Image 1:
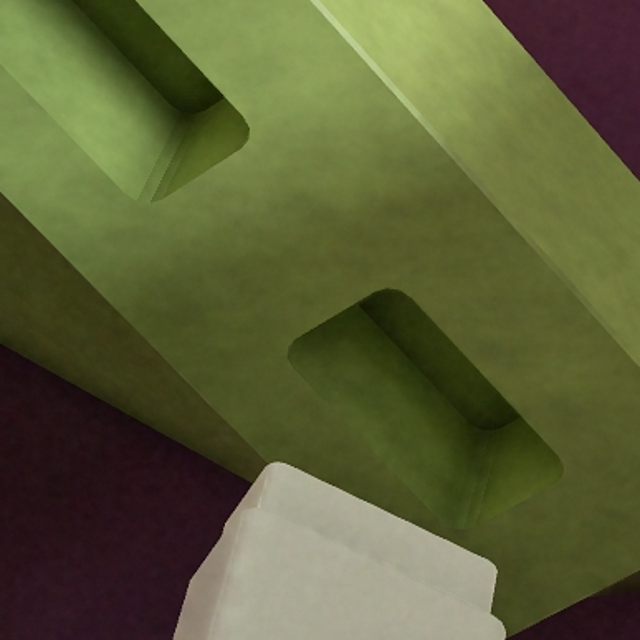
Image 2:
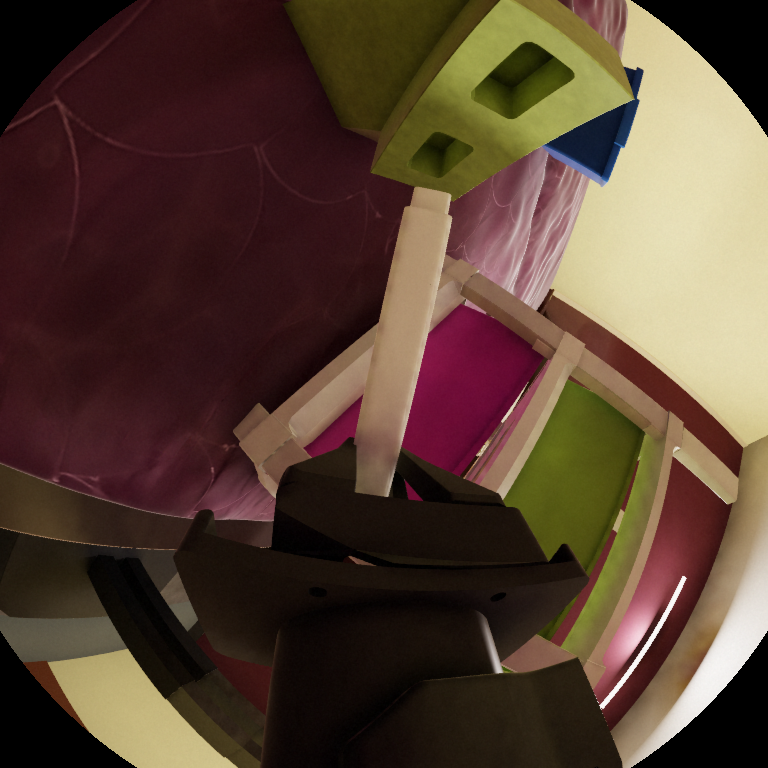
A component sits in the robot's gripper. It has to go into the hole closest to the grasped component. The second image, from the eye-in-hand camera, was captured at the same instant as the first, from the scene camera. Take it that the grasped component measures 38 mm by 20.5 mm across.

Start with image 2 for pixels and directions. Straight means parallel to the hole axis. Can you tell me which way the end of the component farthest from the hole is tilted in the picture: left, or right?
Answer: Left

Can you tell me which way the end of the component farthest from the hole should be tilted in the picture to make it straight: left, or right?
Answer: Right

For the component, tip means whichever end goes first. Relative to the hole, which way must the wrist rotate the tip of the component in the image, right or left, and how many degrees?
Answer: Left, 2 degrees

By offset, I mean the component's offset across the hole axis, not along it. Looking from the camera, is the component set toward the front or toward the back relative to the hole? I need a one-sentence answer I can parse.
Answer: It is set toward the front.

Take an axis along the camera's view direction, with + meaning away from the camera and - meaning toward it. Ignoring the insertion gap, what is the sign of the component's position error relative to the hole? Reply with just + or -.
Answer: -

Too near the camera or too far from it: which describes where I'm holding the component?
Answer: Too near the camera.

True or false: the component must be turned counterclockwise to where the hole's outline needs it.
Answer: False

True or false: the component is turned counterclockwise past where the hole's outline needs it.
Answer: True

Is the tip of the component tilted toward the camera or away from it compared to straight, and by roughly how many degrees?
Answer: Toward the camera, 4°

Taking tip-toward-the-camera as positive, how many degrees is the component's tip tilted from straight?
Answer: 4 degrees
